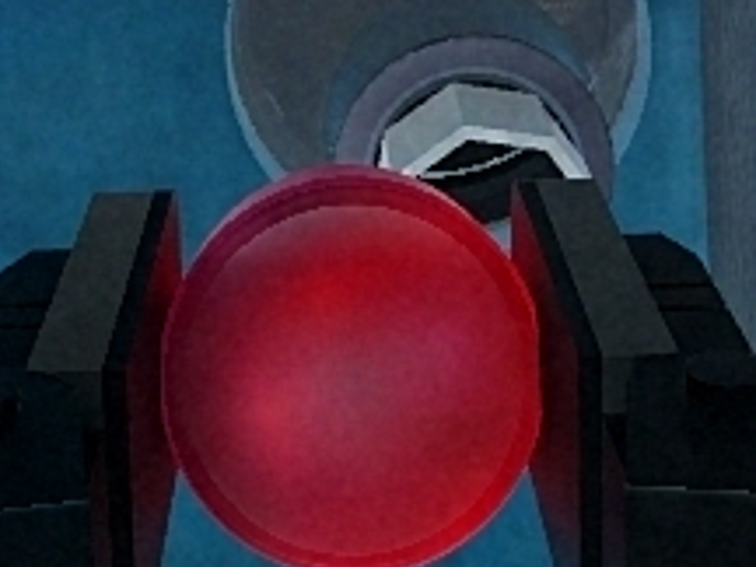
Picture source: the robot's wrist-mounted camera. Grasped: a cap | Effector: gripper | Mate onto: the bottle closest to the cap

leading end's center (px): (348, 340)
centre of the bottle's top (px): (492, 235)
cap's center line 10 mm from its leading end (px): (350, 358)
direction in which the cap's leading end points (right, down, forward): [-0.02, 0.13, 0.99]
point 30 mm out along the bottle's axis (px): (527, 358)
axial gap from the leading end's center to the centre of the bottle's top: 33.2 mm
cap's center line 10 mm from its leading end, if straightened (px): (351, 392)
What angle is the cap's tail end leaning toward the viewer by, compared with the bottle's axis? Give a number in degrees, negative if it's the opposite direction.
15
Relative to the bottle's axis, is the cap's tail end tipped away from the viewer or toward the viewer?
toward
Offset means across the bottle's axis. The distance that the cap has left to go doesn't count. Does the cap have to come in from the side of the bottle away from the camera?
No
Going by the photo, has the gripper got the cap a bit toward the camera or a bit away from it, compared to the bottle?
A bit toward the camera, 6.0 mm.
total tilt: 15°
